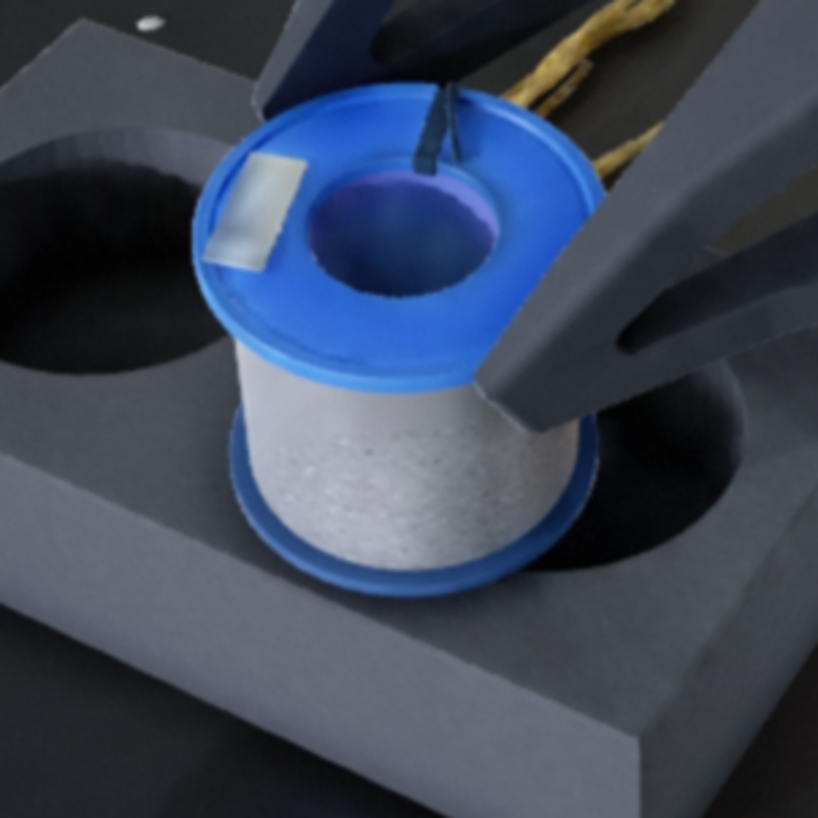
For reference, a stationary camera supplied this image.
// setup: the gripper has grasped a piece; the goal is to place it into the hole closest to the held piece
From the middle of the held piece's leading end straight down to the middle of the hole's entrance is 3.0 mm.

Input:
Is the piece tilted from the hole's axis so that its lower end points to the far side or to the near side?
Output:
Far side
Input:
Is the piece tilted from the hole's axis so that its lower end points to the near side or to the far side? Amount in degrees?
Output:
Far side, 4°
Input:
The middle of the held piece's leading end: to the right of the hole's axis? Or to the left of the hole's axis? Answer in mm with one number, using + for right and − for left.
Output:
-17.5
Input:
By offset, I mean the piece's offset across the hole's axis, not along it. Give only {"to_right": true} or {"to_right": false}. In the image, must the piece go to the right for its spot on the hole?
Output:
{"to_right": true}
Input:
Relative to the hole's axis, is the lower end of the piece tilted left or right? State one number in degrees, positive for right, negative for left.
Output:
-1
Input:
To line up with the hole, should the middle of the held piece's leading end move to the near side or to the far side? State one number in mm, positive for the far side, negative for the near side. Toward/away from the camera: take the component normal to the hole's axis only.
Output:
6.6
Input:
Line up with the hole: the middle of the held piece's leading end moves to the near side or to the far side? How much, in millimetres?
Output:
Far side, 6.6 mm
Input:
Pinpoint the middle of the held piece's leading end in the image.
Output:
x=414, y=451
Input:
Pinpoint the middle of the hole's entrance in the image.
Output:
x=547, y=421
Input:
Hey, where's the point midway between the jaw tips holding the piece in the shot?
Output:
x=386, y=264
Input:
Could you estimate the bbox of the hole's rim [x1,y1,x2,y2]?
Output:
[348, 286, 746, 571]
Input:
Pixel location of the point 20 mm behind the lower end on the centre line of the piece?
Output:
x=408, y=346
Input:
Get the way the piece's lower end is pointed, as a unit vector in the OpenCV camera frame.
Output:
[0.00, 0.66, 0.75]
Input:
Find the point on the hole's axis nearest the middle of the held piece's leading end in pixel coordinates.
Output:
x=547, y=405
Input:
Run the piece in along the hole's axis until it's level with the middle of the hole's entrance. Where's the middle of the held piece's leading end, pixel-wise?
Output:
x=416, y=466
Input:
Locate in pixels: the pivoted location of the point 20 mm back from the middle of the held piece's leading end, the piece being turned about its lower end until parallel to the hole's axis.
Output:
x=404, y=339
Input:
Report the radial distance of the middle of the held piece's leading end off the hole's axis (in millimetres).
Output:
18.7 mm
